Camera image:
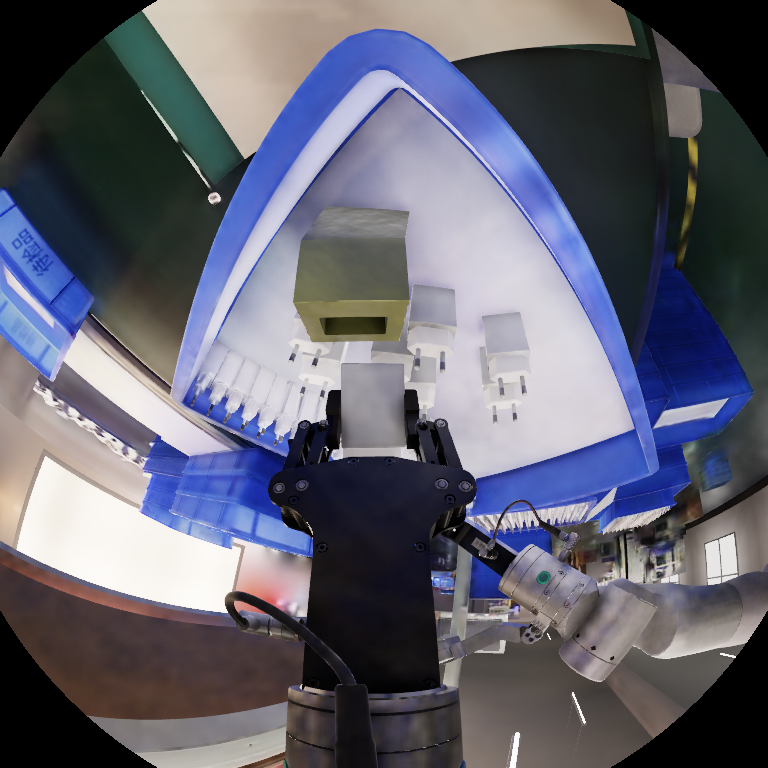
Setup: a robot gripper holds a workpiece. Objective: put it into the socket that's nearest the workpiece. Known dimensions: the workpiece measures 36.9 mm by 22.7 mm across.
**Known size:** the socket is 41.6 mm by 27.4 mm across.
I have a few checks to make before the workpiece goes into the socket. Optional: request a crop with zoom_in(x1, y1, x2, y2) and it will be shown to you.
zoom_in(270, 300, 480, 510)
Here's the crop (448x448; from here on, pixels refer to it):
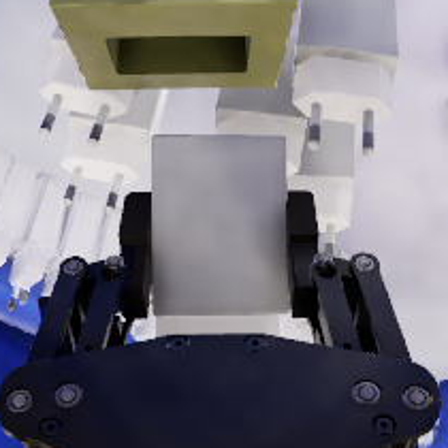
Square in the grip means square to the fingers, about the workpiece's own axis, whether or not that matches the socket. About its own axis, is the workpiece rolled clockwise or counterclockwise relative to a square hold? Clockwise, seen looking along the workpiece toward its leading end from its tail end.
Clockwise
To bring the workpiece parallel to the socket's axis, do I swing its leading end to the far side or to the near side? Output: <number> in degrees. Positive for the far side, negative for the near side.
7
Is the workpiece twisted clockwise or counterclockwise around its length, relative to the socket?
Clockwise
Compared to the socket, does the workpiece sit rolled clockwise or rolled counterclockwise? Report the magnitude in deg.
Clockwise, 5°
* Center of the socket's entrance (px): [179, 56]
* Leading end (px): [215, 141]
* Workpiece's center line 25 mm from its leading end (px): [216, 228]
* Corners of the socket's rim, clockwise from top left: [104, 37], [251, 35], [246, 73], [116, 75]
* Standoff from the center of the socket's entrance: 26.9 mm
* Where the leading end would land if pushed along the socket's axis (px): [214, 55]
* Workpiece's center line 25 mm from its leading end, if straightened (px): [217, 227]
